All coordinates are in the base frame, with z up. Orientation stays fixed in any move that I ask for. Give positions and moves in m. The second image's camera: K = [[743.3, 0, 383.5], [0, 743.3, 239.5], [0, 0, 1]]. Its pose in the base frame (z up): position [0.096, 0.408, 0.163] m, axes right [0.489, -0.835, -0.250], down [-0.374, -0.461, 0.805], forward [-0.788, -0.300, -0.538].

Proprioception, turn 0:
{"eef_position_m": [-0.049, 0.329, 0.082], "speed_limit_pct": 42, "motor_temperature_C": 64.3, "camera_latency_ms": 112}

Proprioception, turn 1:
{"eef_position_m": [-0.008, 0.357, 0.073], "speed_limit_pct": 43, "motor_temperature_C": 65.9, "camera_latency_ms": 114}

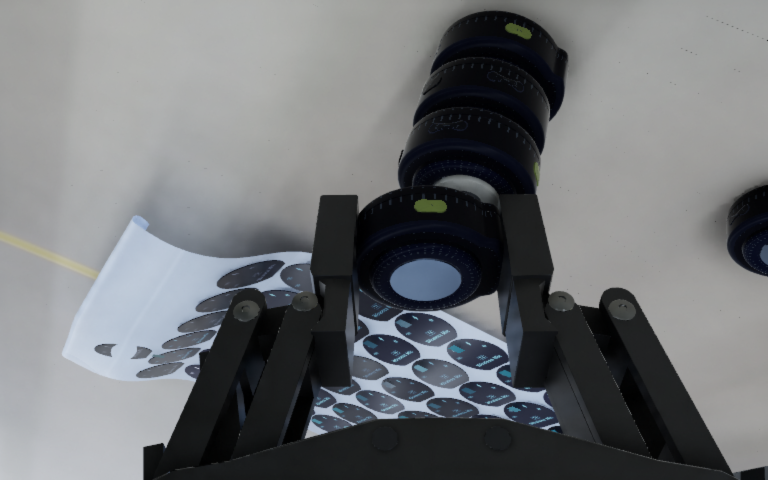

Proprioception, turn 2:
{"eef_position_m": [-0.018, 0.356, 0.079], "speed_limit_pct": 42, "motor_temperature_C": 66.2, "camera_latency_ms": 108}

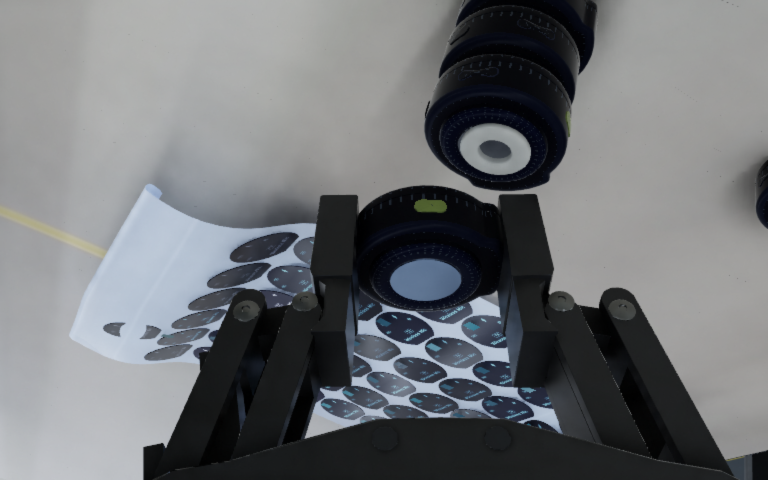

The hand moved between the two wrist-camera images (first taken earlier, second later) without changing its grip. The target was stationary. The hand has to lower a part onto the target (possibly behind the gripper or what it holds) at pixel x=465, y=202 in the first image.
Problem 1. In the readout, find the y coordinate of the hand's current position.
0.356 m
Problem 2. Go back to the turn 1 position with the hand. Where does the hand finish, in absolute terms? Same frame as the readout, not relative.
[-0.008, 0.357, 0.073]
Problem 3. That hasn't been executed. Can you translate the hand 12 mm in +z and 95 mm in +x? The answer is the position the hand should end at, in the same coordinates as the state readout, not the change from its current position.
[0.077, 0.356, 0.091]
